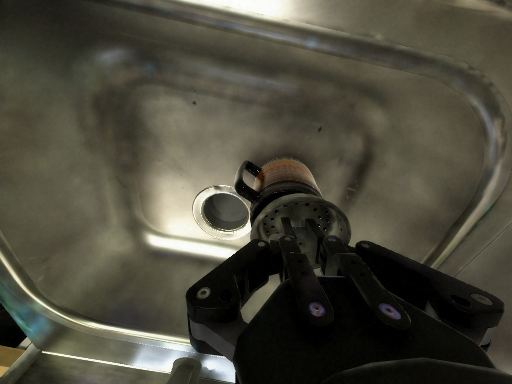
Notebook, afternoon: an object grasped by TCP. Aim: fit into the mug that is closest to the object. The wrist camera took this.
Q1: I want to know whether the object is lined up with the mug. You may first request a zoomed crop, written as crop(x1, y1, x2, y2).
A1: crop(180, 110, 380, 310)
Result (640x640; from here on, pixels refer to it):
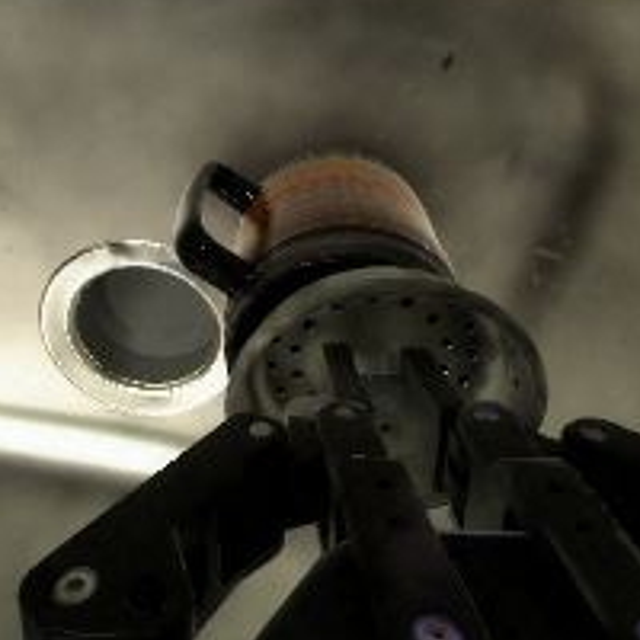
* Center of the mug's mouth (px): [348, 365]
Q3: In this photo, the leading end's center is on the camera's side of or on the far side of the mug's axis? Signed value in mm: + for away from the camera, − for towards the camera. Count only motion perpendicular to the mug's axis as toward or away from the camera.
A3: -19.0
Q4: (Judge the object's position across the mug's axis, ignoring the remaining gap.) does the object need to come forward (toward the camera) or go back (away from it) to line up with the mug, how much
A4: back, 19.0 mm
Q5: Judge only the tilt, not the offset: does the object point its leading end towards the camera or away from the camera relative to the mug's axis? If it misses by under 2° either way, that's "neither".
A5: Towards
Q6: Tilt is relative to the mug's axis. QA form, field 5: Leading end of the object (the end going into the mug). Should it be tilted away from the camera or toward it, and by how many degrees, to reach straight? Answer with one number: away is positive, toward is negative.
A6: 4°
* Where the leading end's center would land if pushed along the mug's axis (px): [361, 316]
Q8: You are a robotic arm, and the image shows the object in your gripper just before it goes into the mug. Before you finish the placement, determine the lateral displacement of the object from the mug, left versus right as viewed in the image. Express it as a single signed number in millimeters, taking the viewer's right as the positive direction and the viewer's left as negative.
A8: +7.1 mm
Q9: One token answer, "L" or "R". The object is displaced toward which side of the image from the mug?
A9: R
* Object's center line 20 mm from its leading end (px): [379, 408]
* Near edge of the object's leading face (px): [355, 268]
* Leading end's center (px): [369, 358]
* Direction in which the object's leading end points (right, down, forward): [0.05, -0.52, 0.85]
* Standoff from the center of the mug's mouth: 22.5 mm
